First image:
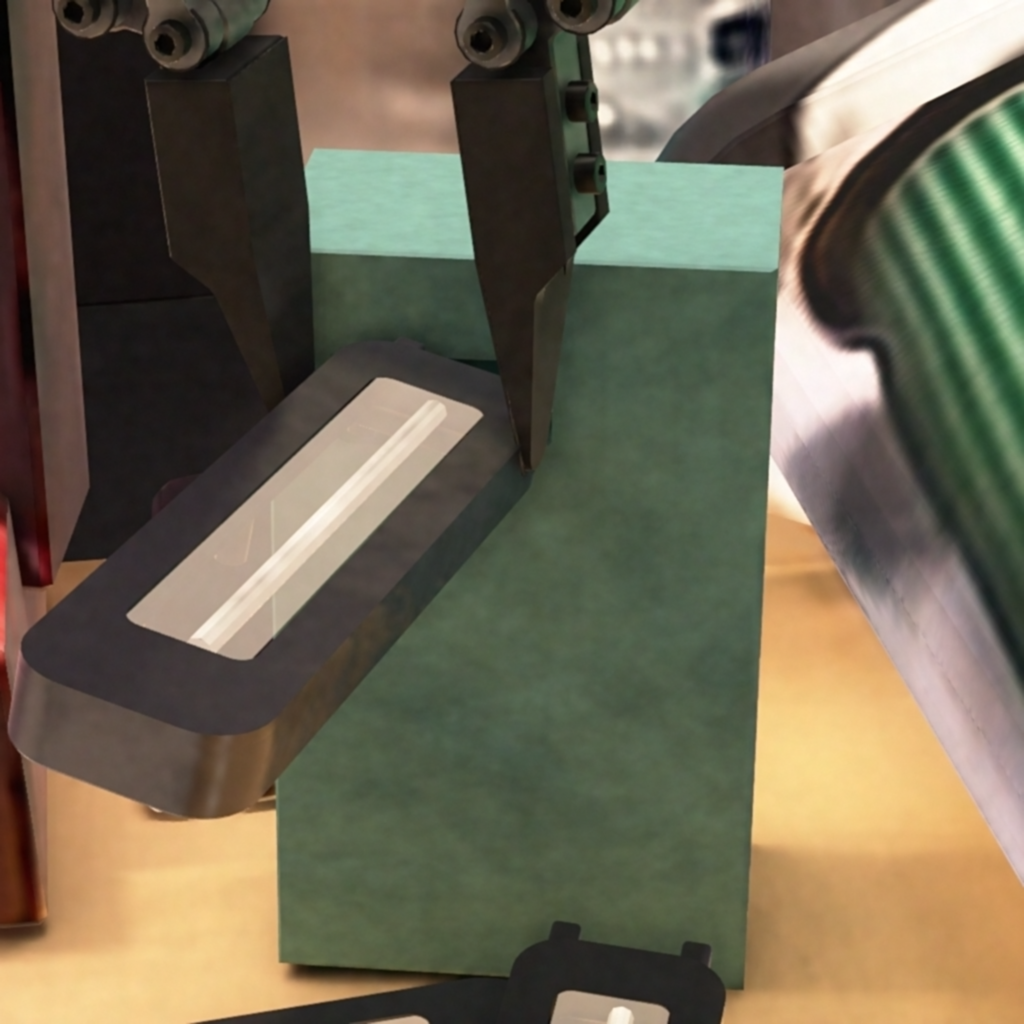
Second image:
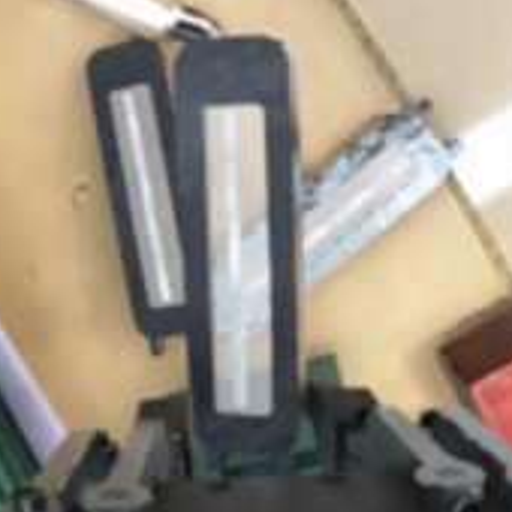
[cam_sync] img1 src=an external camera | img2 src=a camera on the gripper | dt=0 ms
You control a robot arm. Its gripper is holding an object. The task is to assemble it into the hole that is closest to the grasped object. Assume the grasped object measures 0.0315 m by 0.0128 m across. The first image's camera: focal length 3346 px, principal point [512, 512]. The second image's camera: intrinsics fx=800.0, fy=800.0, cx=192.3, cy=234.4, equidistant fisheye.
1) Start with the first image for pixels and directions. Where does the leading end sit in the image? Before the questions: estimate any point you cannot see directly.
[470, 385]

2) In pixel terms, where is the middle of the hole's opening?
[440, 403]

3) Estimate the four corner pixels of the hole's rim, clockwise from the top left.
[329, 352], [553, 363], [551, 452], [330, 442]

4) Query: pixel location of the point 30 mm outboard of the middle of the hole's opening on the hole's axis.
[417, 481]

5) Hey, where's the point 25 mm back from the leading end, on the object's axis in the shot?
[410, 446]

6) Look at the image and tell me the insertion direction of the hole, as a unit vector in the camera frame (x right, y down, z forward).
[0.09, -0.40, 0.91]

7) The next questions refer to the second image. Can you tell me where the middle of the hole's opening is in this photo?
[270, 468]

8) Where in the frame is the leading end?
[250, 467]

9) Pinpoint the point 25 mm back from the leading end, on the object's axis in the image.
[248, 388]

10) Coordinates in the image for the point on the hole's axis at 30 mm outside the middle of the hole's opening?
[243, 378]

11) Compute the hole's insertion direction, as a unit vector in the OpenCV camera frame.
[0.28, 0.95, 0.12]

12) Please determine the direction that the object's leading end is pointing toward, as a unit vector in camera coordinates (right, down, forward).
[0.05, 0.99, 0.15]

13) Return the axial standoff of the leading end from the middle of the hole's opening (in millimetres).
3.9

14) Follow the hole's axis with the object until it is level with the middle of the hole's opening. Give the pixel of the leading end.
[254, 478]

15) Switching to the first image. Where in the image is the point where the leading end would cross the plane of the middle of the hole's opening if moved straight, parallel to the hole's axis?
[473, 375]

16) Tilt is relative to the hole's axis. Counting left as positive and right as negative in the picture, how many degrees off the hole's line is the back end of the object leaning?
13°

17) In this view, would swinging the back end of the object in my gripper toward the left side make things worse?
Yes

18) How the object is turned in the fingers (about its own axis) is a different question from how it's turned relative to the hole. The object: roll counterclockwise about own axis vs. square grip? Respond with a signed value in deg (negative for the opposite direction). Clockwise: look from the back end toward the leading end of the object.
-18

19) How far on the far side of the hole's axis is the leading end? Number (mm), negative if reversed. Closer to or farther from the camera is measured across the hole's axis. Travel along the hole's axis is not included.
-5.6

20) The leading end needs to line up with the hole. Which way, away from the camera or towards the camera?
away

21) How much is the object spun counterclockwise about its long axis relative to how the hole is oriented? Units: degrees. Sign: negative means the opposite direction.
-11

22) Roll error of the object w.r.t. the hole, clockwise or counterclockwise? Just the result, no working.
clockwise

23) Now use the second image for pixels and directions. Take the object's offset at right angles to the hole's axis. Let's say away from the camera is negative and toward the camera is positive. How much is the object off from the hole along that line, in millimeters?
+3.7 mm
